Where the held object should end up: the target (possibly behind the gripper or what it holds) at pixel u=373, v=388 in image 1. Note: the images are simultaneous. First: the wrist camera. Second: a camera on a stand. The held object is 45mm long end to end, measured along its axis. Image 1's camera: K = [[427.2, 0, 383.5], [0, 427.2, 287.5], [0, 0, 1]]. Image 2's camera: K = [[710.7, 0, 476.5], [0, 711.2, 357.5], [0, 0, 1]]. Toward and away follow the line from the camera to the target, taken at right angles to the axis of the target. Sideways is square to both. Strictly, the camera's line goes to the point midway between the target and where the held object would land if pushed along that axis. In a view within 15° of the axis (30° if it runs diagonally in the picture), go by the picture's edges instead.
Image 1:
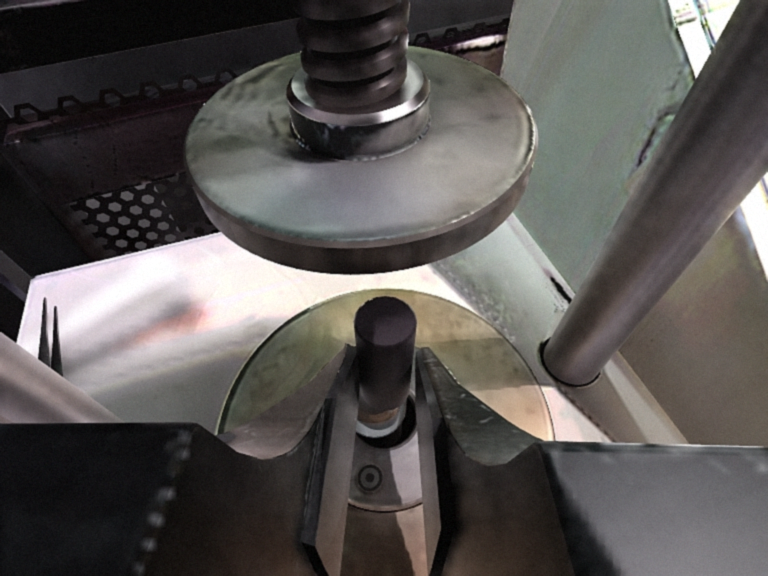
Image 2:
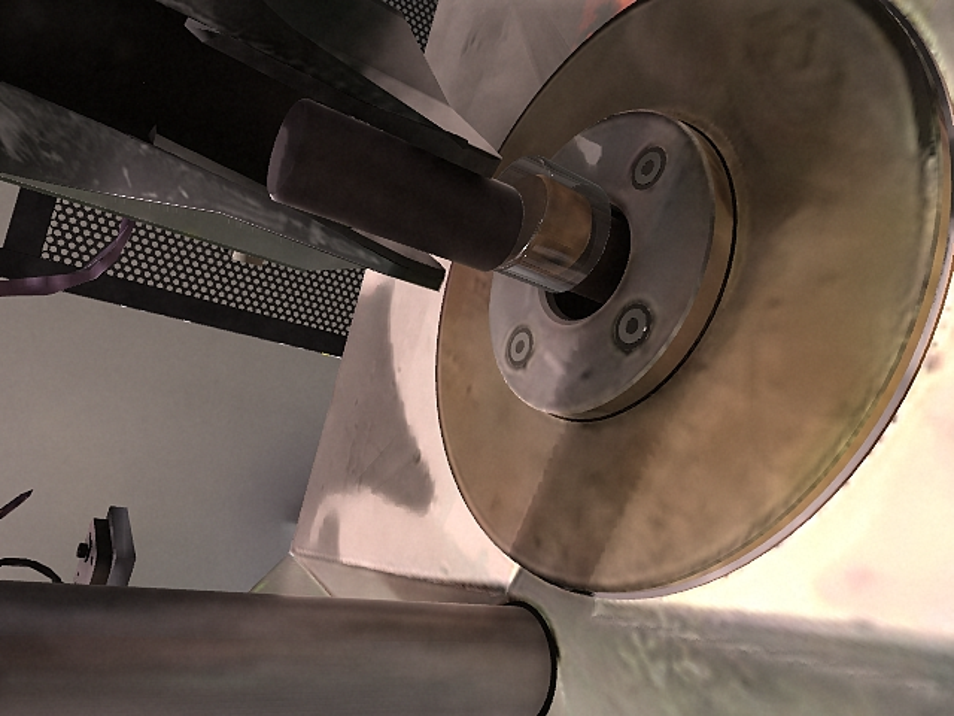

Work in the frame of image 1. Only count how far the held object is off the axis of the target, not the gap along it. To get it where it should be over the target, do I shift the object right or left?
left
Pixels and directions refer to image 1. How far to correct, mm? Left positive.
4.4 mm
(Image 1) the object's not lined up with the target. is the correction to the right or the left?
to the left
